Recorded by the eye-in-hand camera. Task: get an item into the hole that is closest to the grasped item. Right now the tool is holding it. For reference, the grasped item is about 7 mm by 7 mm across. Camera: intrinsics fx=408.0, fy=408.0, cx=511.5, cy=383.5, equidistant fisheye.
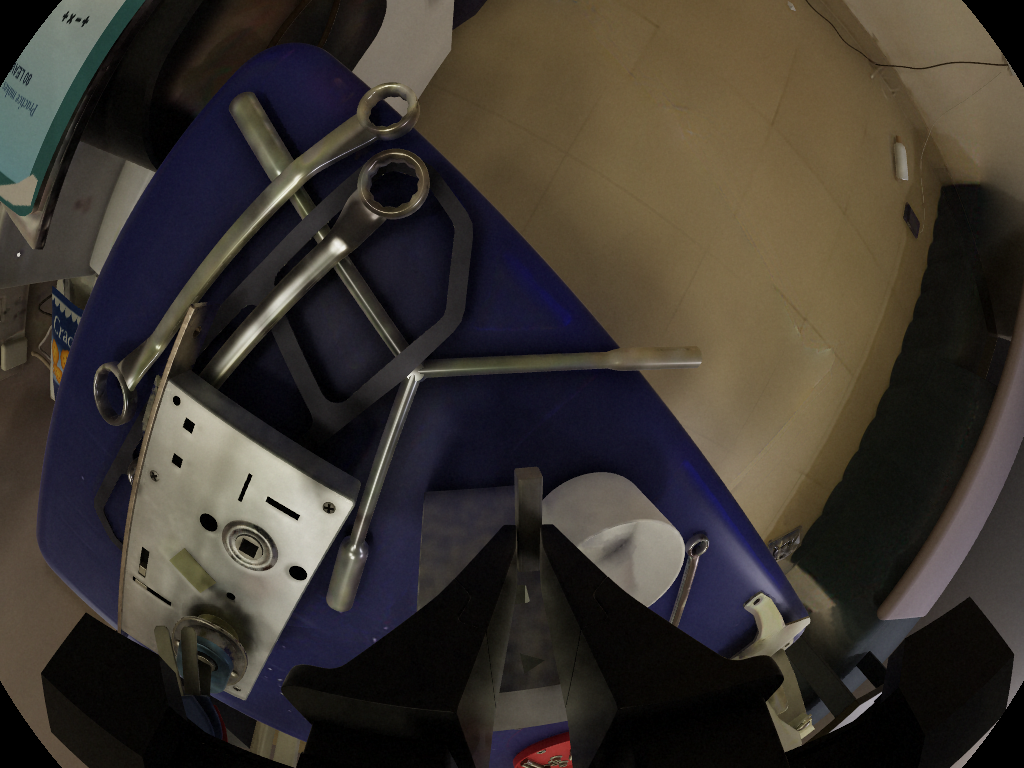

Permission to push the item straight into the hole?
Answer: No. Swing the item's back end 4° to the near side, pivoting on its leading end. Shift the item 4.3 mm left. Then guide it straight in.
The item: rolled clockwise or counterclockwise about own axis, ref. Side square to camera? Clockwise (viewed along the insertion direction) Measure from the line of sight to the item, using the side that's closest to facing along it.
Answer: counterclockwise
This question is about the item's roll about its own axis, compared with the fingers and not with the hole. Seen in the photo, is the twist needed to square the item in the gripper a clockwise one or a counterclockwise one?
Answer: It's a clockwise twist.
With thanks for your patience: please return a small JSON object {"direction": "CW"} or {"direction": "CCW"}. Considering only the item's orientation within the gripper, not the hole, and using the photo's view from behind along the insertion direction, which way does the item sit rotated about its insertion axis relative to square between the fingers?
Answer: {"direction": "CCW"}
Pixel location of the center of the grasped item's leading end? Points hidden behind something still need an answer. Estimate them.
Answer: [528, 565]
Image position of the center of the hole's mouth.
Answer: [514, 594]
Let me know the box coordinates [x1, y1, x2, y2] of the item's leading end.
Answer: [515, 557, 541, 573]
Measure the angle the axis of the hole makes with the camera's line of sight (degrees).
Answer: 43
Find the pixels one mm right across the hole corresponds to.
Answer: 3.0
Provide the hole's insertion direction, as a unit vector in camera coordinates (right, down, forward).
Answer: [0.02, 0.95, 0.31]
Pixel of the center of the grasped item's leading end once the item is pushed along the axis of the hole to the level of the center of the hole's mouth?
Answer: [527, 594]
